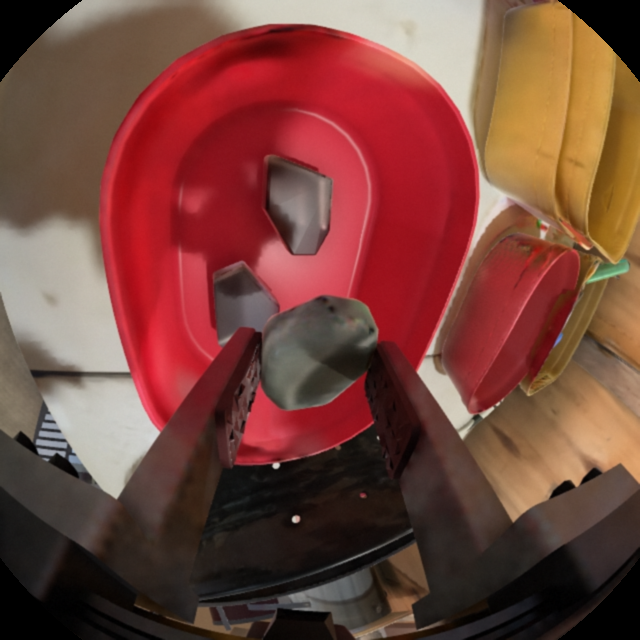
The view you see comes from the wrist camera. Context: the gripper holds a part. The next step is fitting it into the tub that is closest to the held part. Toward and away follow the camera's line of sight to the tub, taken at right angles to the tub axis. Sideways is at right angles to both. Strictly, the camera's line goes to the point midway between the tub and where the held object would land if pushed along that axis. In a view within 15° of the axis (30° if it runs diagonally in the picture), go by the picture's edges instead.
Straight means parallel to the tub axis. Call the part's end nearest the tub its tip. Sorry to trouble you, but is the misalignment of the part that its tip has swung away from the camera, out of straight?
No

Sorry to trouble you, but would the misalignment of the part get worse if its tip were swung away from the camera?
No
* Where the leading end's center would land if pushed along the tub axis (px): (303, 328)

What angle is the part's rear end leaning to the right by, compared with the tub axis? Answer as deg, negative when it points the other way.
-13

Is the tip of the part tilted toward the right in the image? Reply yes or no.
yes
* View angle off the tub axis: 40°
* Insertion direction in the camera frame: [-0.35, -0.54, 0.77]
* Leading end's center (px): (310, 339)
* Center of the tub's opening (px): (312, 325)
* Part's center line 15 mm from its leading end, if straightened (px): (326, 369)
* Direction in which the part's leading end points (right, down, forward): [-0.19, -0.71, 0.67]
